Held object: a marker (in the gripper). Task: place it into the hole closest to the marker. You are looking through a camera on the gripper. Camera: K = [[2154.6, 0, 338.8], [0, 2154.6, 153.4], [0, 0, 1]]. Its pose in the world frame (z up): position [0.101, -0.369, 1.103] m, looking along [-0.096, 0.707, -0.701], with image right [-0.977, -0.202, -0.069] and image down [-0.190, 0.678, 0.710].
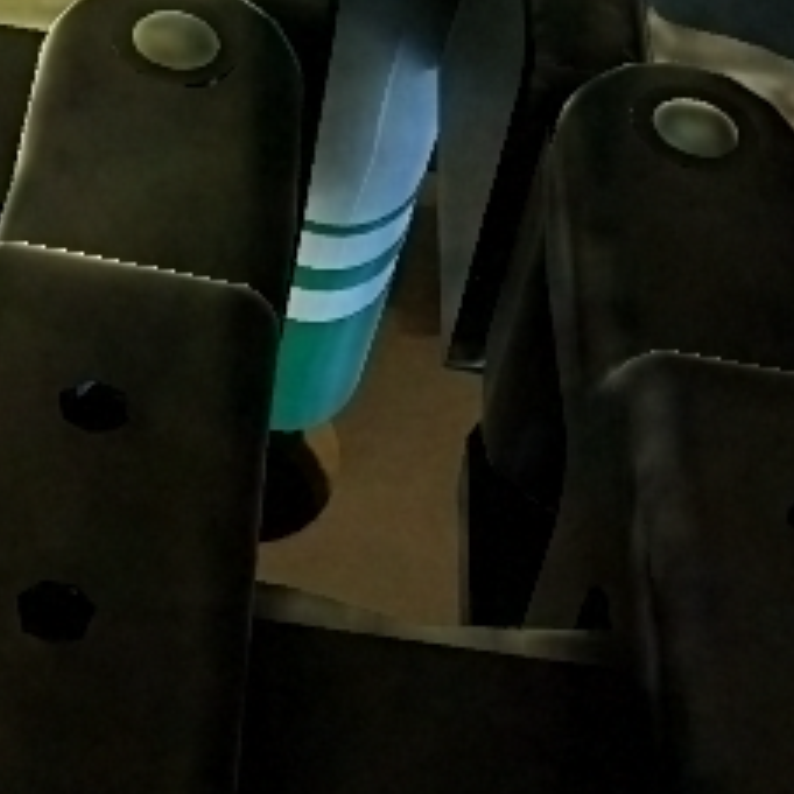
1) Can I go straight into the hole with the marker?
No. Swing the marker's back end 4 degrees towards the camera, pivoting on its leading end. Shift the marker 4.5 mm towards the camera. Then push it straight in.
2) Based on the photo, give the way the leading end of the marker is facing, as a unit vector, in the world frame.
[-0.05, 0.97, -0.22]
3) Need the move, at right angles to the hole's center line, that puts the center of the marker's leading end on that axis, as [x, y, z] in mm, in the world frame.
[0.8, 1.3, 4.2]
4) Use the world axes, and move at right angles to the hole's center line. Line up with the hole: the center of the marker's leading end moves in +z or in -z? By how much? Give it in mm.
+z, 4.2 mm
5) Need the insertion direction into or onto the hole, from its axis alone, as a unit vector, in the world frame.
[-0.04, 0.96, -0.28]
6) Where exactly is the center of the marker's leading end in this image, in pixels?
(282, 359)
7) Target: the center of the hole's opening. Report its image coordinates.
(251, 456)
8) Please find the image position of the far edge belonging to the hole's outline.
(274, 376)
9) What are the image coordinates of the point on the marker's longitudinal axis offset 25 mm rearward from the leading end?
(315, 226)
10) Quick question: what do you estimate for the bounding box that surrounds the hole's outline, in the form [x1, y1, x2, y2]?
[161, 372, 339, 543]
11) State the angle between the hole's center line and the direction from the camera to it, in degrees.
20 degrees
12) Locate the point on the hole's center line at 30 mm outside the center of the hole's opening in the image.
(286, 337)
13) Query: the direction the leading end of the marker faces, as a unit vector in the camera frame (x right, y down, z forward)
[-0.13, 0.52, 0.85]
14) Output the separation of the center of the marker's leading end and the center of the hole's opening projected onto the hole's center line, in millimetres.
14.5 mm
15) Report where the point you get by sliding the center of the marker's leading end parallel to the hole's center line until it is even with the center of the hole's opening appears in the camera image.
(265, 415)
